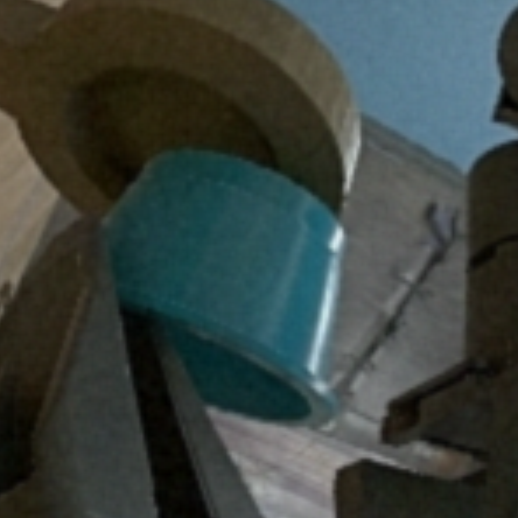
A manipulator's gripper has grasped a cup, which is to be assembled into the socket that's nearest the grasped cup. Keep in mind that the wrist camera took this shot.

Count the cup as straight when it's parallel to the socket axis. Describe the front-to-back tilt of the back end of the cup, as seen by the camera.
Leaning away from the camera
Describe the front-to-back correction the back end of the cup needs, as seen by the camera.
Leaning toward the camera
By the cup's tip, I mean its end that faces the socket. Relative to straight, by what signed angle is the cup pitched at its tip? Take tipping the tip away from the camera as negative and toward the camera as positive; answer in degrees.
+13°
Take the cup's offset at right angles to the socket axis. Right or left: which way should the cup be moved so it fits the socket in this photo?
left
